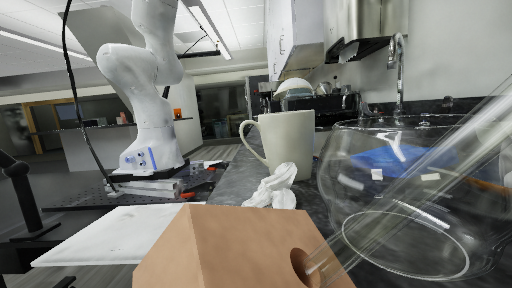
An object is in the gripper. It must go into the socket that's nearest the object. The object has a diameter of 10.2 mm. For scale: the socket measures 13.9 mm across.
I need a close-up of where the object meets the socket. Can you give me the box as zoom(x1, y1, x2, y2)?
zoom(240, 128, 400, 288)
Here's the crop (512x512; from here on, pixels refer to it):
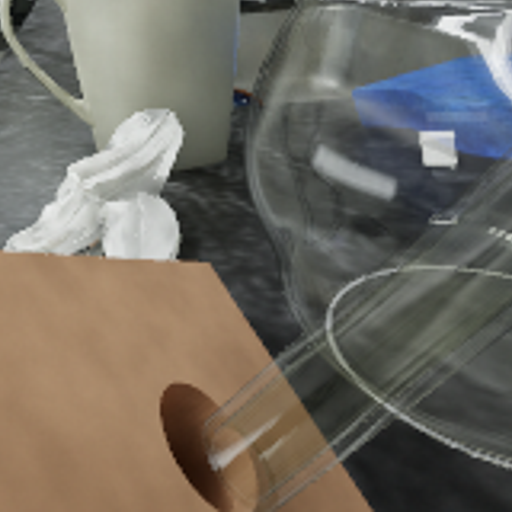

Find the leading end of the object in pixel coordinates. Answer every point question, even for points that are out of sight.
[239, 463]

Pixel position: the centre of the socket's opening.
[208, 445]

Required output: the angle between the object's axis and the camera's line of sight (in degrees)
57°

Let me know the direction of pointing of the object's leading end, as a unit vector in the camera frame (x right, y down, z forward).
[-0.55, 0.77, 0.33]

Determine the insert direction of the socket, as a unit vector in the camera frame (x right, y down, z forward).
[-0.60, 0.73, 0.34]

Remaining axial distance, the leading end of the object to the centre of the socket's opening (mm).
0.9 mm

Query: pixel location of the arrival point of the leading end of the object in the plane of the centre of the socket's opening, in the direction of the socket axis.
[234, 467]

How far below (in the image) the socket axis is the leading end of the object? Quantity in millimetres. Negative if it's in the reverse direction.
+3.0

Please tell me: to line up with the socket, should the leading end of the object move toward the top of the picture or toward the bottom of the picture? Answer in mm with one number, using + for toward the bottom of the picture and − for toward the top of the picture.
-3.0

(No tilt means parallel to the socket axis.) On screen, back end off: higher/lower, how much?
Higher, 3°

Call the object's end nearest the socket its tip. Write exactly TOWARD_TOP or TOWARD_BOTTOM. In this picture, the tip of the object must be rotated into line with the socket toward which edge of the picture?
TOWARD_TOP
